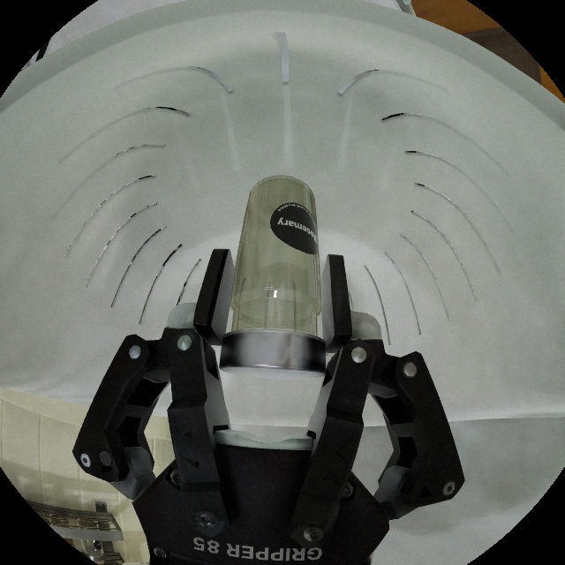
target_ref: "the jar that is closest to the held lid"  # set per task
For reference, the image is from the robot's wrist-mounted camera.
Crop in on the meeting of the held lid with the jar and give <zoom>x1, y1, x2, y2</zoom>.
<zoom>190, 290, 360, 460</zoom>
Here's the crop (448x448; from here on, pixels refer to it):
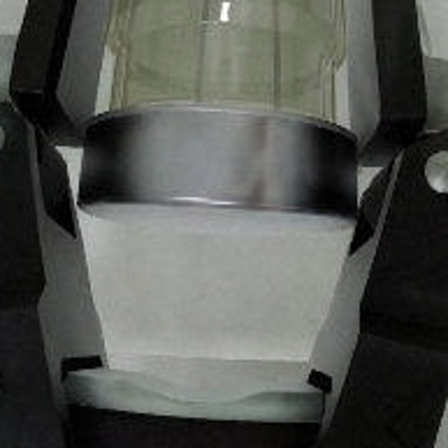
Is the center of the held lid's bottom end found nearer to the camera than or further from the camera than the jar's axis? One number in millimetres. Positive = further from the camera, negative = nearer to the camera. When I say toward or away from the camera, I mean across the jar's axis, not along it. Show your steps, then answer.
Leading end at (221, 142), jar at (221, 131)
Gap along the axis ≈ 2.3 mm
Pushed straight on, it lands at (221, 128)
Its miss has a component of 3.3 px nearer to the camera
Scale that way ≈ 1.53 px/mm
Offset = 3.3 / 1.53 = 2.2 mm
Final answer: -2.2
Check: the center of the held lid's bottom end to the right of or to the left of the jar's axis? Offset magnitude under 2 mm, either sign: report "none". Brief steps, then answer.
Leading end at (221, 142), jar at (221, 131)
Gap along the axis ≈ 2.3 mm
Pushed straight on, it lands at (221, 128)
Its miss has a component of 0.1 px to the right
Scale that way ≈ 6.02 px/mm
Offset = 0.1 / 6.02 = 0.0 mm
Final answer: none
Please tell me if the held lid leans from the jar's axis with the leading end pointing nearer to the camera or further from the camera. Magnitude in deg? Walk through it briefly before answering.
If it were straight, the held lid would be seen about 76° from end-on
It's seen about 77° from end-on
Its tail end leans 77 - 76 = 1° further from the camera, so its leading end points nearer to the camera
Final answer: 1° nearer
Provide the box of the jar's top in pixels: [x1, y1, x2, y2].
[106, 96, 337, 156]
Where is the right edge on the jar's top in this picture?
(336, 136)
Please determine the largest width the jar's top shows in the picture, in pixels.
230
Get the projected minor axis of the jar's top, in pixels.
59
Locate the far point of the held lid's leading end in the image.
(219, 167)
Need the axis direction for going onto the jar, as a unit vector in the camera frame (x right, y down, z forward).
[0.04, -0.87, 0.48]
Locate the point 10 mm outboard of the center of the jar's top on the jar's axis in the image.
(218, 190)
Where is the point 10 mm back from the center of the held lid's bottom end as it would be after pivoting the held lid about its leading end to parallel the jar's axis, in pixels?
(218, 202)
